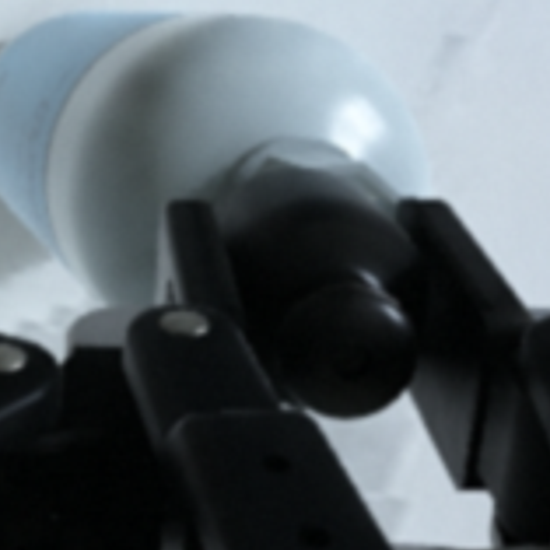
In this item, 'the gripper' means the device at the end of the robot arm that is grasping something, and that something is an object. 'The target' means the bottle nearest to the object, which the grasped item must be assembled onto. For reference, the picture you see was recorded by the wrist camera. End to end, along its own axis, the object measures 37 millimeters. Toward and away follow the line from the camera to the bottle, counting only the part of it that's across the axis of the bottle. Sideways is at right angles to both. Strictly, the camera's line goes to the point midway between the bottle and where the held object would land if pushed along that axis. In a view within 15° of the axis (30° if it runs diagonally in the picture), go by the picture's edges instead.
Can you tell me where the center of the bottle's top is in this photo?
(338, 236)

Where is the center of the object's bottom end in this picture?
(292, 261)

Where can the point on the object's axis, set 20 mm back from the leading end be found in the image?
(322, 311)

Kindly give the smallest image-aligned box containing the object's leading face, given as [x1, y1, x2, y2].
[193, 165, 392, 354]

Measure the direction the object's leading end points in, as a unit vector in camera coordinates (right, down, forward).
[0.02, -0.23, 0.97]

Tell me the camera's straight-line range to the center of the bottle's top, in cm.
18.9 cm

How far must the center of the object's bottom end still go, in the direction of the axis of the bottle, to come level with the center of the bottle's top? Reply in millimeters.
7.0 mm

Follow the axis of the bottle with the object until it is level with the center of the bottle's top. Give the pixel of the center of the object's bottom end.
(274, 252)

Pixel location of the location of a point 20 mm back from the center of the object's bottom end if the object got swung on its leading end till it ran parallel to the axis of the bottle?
(351, 293)

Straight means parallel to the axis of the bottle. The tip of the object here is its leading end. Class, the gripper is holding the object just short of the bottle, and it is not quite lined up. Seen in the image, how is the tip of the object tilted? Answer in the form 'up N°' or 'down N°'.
up 10°

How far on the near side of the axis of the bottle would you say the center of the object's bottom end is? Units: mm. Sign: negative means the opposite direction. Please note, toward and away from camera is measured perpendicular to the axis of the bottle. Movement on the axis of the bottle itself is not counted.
7.8

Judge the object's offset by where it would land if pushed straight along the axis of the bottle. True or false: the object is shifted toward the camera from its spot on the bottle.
True

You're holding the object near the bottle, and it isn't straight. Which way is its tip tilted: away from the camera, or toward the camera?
away

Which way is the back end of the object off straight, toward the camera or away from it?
Toward the camera, by 6°.
